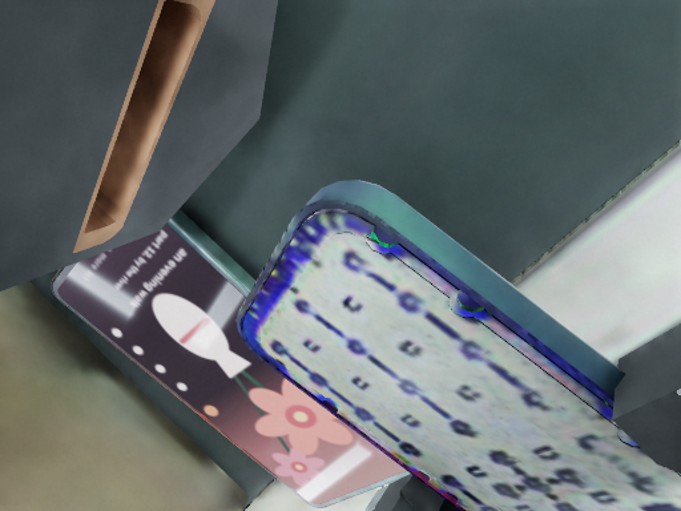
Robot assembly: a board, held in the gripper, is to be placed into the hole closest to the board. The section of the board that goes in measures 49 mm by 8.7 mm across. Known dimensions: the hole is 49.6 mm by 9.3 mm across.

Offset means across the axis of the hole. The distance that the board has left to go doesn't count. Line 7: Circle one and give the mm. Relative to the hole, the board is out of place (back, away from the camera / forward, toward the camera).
Forward, toward the camera, 2 mm
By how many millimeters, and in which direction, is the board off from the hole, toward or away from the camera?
2 mm toward the camera
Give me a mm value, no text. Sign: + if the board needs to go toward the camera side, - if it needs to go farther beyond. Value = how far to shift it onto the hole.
-2
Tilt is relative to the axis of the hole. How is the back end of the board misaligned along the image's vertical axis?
Tilted up
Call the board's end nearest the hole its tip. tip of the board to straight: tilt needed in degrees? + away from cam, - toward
+5°
